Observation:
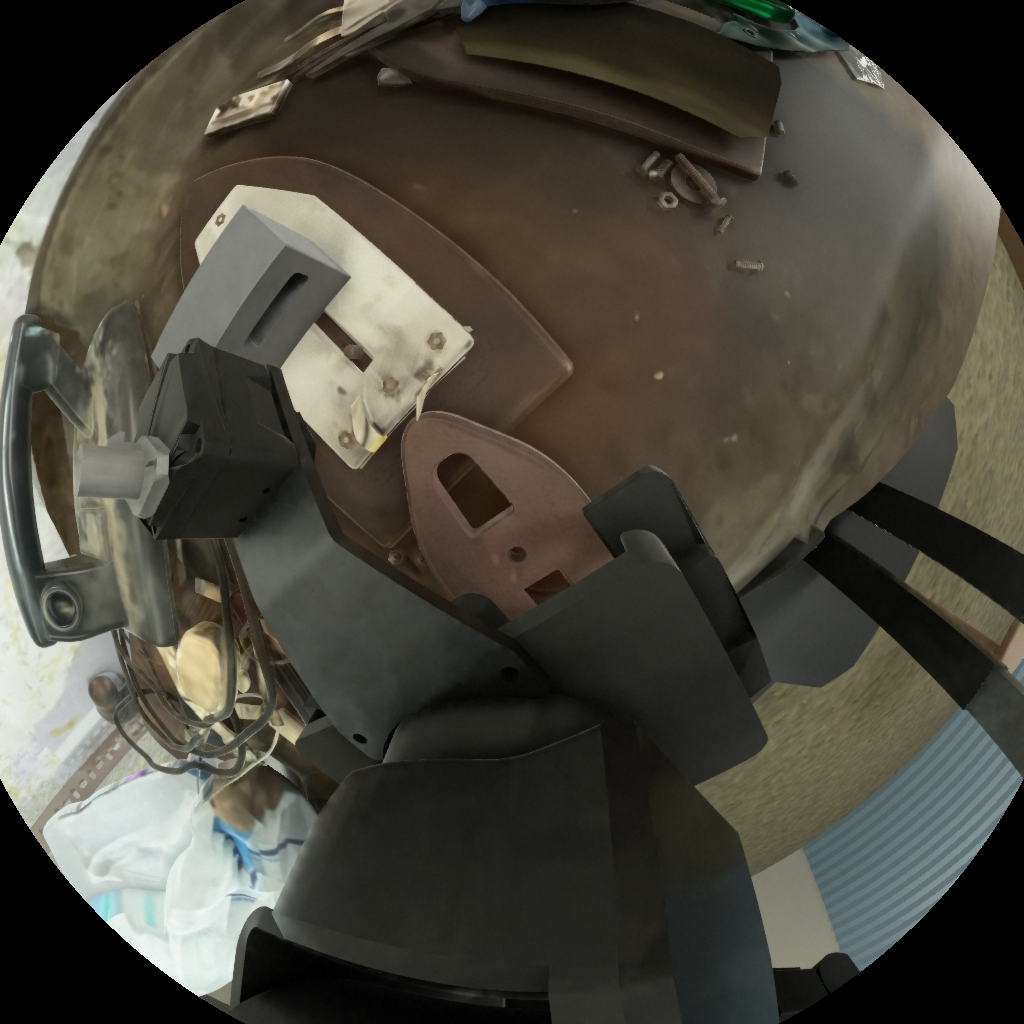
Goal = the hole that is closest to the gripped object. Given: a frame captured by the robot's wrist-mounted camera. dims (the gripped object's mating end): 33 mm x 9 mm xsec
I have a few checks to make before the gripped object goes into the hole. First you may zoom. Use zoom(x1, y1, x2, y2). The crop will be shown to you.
zoom(200, 100, 830, 730)
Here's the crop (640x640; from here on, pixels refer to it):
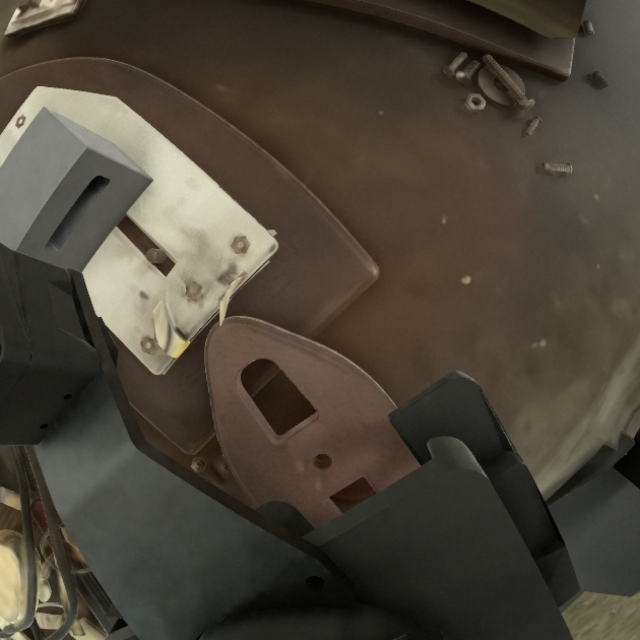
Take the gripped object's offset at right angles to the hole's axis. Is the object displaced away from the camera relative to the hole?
Yes
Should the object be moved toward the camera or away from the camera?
toward the camera
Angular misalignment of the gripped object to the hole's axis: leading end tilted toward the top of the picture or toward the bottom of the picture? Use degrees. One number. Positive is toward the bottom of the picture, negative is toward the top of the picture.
-7
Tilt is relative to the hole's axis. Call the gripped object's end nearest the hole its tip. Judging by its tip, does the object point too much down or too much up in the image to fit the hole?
up
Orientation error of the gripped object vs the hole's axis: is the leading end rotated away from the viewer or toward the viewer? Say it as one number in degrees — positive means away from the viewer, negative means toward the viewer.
-4
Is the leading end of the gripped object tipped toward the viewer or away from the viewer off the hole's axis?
Toward
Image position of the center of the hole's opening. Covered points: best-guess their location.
x=75, y=214
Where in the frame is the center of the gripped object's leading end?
x=217, y=322
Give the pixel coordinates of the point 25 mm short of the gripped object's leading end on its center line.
x=257, y=373
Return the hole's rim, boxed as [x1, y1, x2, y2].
[42, 173, 111, 251]
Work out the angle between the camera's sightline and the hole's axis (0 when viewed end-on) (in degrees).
57
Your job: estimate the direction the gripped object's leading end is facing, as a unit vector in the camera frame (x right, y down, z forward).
[-0.58, -0.77, -0.26]
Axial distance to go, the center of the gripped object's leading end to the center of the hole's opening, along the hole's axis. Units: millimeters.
67 mm
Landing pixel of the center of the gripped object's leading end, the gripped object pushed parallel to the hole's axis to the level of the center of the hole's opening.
x=109, y=213
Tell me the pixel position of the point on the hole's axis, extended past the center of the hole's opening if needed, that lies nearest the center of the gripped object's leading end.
x=193, y=336
